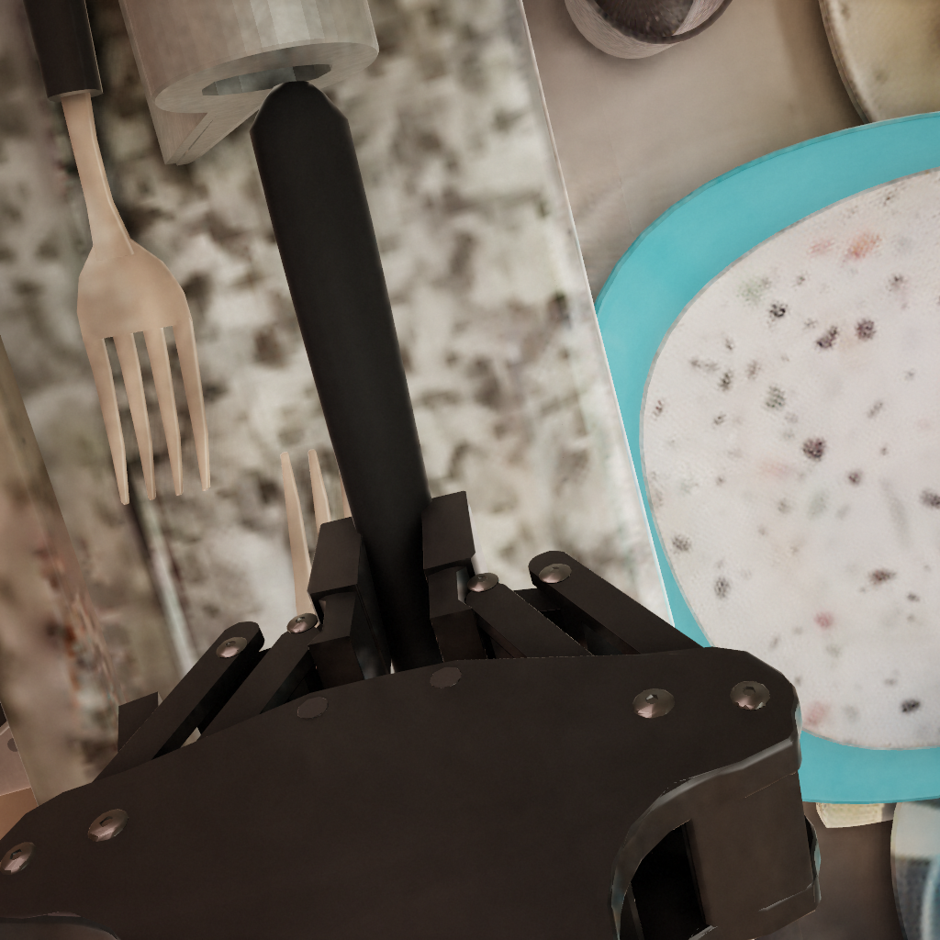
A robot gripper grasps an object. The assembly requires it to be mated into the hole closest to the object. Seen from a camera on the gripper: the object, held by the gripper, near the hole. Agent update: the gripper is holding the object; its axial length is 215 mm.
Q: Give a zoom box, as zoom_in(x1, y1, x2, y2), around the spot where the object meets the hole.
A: zoom_in(60, 0, 560, 500)
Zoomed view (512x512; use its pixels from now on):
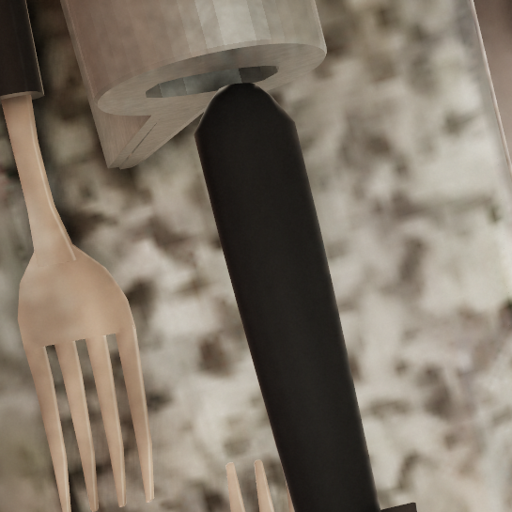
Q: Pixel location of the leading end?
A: [236, 95]
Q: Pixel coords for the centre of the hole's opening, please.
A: [213, 81]
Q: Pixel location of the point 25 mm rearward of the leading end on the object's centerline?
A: [273, 244]
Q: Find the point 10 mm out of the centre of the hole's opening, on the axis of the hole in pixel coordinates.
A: [230, 146]
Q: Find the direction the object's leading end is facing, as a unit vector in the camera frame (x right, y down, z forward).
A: [-0.24, -0.97, 0.07]
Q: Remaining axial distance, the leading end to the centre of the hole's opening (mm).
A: 1.8 mm
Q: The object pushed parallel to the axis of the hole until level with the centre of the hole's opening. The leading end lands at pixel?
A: [233, 83]
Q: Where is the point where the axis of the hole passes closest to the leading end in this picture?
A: [216, 93]
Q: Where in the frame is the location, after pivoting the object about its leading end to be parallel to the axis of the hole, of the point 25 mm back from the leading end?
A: [277, 250]
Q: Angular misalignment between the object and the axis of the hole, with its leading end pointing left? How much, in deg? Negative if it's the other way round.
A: -1
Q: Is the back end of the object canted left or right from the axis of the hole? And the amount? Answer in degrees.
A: 1° left
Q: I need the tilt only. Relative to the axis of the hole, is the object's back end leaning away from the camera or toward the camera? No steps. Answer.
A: toward
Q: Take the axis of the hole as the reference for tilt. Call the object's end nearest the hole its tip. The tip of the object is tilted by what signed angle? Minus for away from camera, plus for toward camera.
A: -14°
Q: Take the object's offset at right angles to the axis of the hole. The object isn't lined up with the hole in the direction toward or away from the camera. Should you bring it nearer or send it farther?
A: Nearer
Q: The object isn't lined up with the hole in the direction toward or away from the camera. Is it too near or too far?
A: Too far
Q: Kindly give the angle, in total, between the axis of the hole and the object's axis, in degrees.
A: 14
